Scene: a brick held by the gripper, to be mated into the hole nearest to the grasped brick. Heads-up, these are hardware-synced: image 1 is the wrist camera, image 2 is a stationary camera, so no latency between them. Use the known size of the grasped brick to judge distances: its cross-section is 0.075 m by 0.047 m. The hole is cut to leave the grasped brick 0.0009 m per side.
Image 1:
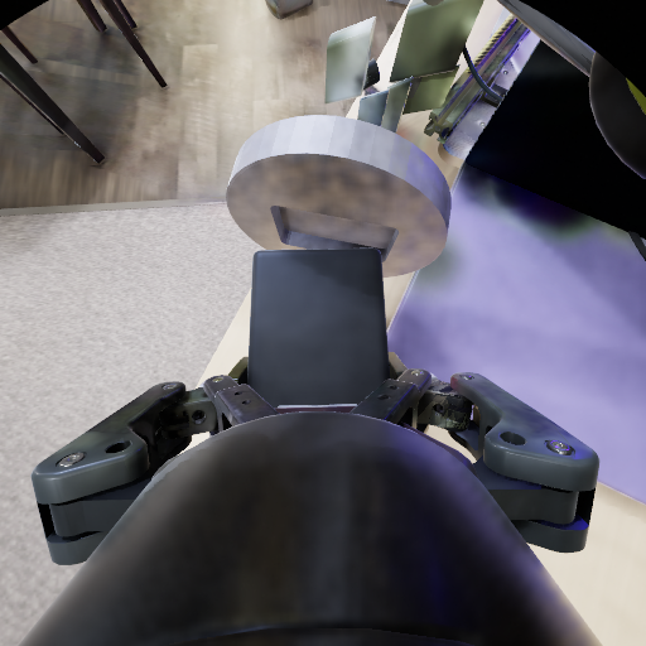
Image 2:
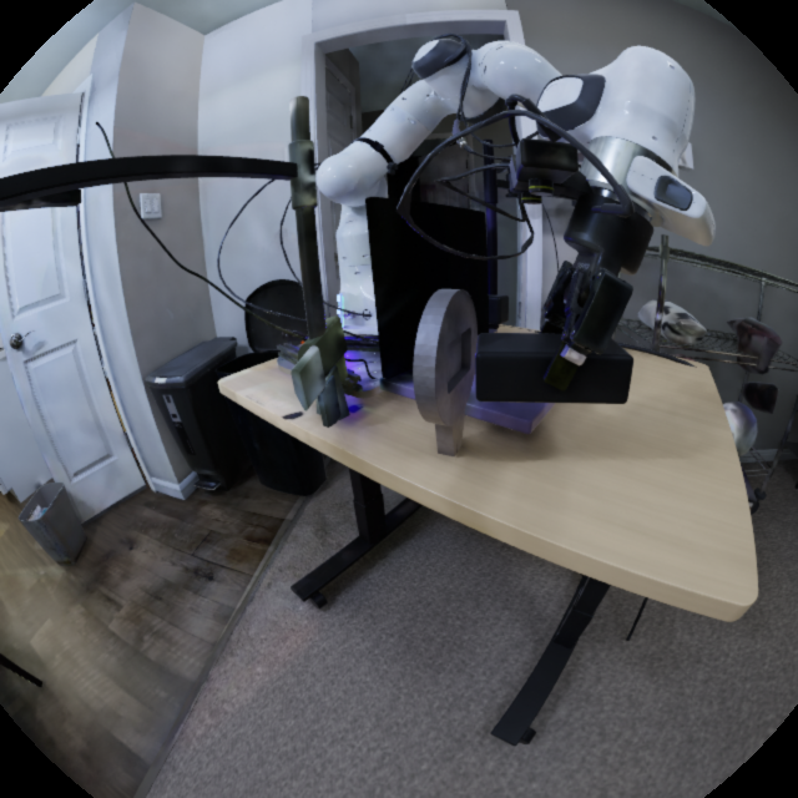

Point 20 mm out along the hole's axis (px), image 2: [479, 360]
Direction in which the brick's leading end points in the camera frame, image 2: [-0.96, -0.02, 0.26]
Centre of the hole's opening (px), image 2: [460, 358]
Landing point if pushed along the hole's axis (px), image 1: [323, 237]

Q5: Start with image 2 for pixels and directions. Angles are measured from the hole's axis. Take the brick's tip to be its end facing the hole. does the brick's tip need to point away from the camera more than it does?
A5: yes

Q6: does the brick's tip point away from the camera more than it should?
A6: no
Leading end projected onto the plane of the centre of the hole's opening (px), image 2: [458, 362]
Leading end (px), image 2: [476, 364]
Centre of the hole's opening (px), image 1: [333, 237]
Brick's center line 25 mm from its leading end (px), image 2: [502, 364]
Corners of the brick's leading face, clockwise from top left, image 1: [254, 248], [379, 245], [368, 275], [268, 277]
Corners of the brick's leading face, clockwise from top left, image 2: [477, 333], [478, 372], [475, 401], [474, 354]

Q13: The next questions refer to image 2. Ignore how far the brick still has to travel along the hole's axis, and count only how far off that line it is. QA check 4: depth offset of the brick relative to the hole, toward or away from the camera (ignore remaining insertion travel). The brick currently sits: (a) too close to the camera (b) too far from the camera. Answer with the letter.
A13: a

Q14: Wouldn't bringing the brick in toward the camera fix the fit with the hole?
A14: No

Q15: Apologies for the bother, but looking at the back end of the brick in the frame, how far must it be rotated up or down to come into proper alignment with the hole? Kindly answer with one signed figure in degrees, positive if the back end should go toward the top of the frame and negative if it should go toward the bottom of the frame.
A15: -6.5°

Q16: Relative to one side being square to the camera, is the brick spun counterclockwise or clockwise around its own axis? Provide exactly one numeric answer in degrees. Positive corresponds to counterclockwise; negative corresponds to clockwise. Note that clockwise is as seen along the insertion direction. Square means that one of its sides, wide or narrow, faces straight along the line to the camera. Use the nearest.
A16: 19.4
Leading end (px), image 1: [317, 263]

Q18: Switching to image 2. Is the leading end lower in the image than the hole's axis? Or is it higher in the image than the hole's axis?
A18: Lower

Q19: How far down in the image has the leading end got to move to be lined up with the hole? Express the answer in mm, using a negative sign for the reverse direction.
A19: -4.3
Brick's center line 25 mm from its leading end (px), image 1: [318, 300]
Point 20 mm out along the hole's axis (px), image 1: [326, 265]
